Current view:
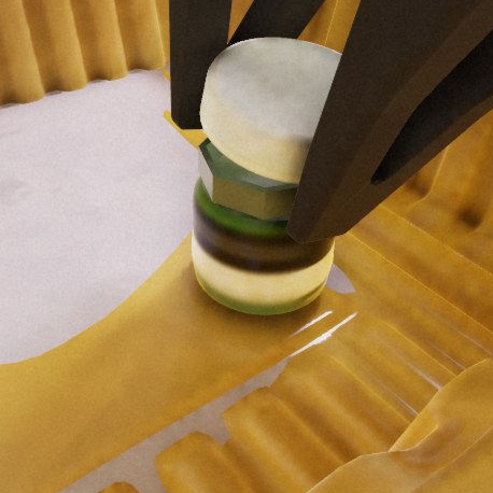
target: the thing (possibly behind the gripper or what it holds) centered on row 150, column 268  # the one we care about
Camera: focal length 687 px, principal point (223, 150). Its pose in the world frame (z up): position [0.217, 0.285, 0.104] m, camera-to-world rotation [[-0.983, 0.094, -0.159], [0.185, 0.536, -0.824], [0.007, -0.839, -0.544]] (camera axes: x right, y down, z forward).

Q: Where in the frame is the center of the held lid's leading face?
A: (288, 124)
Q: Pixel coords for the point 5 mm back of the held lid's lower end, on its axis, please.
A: (294, 102)
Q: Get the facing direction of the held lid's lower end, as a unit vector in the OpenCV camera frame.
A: [-0.16, 0.76, 0.64]
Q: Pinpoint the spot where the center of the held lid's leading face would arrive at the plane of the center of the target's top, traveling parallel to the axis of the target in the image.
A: (285, 160)
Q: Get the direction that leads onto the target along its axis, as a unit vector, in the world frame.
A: [0.00, 0.00, -1.00]
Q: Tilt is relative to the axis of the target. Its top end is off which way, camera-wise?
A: Toward the camera.
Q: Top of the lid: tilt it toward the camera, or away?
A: Away
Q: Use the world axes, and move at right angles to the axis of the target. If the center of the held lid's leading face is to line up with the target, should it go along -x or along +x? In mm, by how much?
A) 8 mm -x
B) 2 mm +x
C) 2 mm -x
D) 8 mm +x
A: B
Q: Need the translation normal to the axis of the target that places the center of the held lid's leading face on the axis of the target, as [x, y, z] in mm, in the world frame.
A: [2.3, -4.0, 0.0]
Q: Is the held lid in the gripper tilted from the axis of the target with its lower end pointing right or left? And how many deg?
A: Left, 10 degrees
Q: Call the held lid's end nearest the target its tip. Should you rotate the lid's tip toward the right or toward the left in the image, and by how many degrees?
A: Toward the right, 10°
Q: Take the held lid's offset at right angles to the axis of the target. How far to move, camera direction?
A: 3 mm away from the camera.
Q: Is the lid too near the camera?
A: Yes
